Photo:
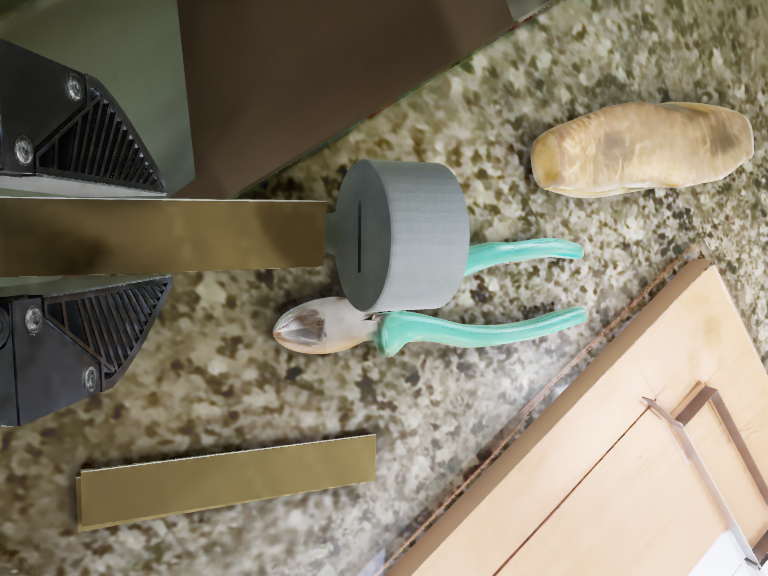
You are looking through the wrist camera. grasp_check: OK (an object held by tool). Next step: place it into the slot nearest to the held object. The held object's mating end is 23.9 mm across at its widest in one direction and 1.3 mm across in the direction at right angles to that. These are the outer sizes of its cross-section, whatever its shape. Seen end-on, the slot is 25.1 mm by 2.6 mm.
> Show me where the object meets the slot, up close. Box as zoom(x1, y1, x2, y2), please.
zoom(110, 0, 540, 430)
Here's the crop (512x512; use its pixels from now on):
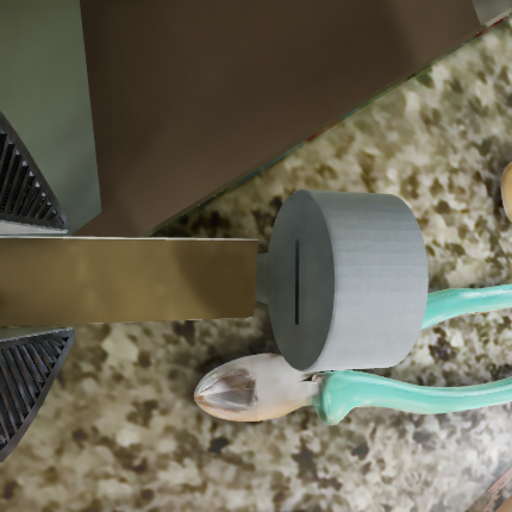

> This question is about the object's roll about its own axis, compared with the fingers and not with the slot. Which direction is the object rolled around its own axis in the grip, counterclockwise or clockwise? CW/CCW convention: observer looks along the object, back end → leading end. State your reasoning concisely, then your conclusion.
Across its leading end, its midline runs from [253, 316] to [258, 239]
Square in the fingers, that would run from [256, 318] to [254, 238]
So it's rolled about 14° clockwise
Answer: clockwise

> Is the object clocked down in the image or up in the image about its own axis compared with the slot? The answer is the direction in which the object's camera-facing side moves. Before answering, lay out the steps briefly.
Across its leading end, its midline runs from [253, 316] to [258, 239]
Matched to the slot, that would run from [255, 318] to [255, 238]
So it's rolled about 12° down in the image
Answer: down

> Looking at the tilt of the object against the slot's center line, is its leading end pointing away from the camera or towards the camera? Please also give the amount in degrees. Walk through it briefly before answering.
If it were straight, the object would be seen about 71° from end-on
It's seen about 70° from end-on
Its back end leans 71 - 70 = 1° towards the camera, so its leading end points away from the camera
Answer: 1° away

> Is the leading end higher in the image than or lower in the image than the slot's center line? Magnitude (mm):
0.9 mm higher

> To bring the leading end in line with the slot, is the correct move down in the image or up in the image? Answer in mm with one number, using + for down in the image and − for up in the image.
0.9

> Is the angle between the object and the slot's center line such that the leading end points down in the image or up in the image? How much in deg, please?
0°

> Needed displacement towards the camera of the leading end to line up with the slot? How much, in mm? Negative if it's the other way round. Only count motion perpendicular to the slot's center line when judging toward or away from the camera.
9.0

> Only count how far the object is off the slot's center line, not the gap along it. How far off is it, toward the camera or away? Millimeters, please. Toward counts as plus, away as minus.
-9.0 mm

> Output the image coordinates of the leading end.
[255, 278]

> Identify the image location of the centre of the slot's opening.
[297, 281]

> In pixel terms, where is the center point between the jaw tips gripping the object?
[20, 280]

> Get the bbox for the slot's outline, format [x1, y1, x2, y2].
[295, 238, 299, 325]

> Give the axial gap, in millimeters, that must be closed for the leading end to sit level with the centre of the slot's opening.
9.5 mm

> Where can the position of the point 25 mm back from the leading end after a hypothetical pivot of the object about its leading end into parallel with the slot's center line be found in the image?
[171, 278]

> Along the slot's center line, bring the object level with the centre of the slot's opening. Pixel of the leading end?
[285, 278]
